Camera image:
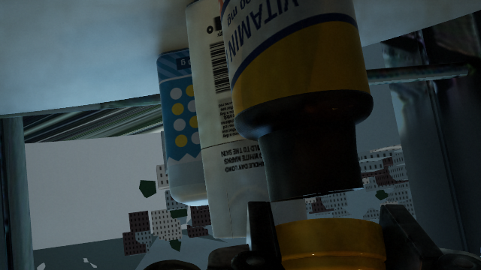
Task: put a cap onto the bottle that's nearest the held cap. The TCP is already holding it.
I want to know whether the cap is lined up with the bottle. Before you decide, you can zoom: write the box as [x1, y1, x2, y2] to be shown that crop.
[220, 80, 410, 270]
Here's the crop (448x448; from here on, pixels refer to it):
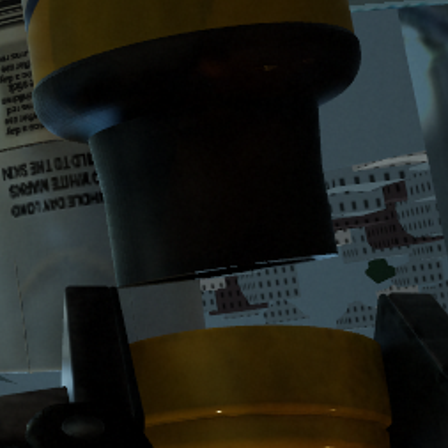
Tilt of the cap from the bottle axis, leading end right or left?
right
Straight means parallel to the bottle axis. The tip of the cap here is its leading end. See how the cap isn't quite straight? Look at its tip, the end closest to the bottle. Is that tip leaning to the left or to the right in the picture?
Right
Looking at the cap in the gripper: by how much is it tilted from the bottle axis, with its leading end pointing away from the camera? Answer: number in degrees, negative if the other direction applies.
+15
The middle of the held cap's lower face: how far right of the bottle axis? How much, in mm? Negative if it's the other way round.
-0.6
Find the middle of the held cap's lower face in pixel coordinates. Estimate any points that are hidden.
[236, 361]
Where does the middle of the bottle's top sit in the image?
[226, 272]
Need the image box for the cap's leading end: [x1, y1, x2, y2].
[94, 324, 382, 391]
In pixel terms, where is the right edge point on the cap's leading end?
[382, 352]
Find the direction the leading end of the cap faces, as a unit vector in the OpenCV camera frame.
[-0.02, -0.91, 0.41]
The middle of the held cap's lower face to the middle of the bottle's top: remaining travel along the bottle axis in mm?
12.6 mm
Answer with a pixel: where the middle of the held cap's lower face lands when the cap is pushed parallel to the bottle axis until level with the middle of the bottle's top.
[222, 272]
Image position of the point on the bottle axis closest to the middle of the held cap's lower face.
[240, 361]
